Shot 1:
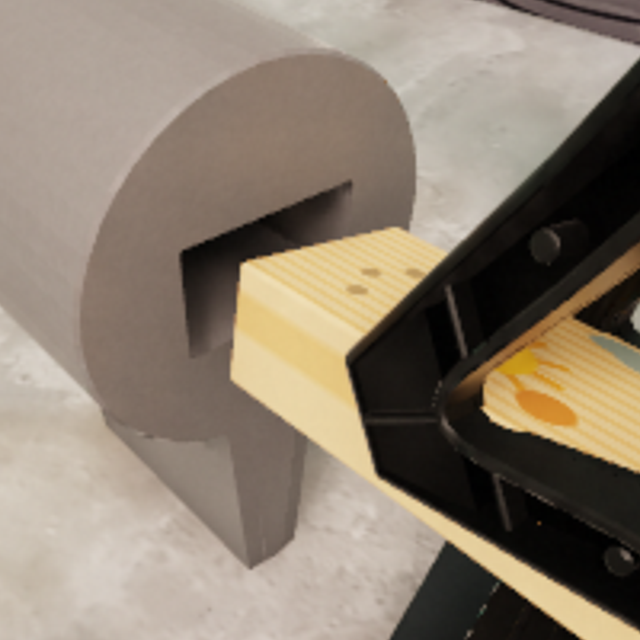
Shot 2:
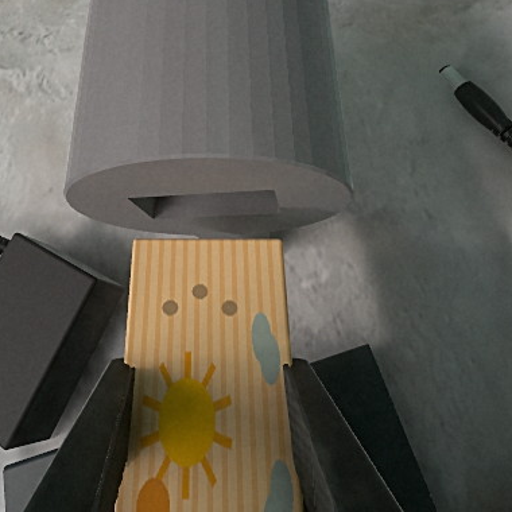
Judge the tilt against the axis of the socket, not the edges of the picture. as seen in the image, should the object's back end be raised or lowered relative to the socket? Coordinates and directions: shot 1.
it should be lowered.

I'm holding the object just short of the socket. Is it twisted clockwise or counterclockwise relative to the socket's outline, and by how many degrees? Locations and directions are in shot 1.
Clockwise, 12 degrees.

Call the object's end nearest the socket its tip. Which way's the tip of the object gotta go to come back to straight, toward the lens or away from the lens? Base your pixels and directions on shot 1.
Toward

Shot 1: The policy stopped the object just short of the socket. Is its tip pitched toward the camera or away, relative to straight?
Its tip is pitched away from the camera.

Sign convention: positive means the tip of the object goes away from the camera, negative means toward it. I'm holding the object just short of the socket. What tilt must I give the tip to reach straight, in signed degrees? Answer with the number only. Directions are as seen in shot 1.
-2
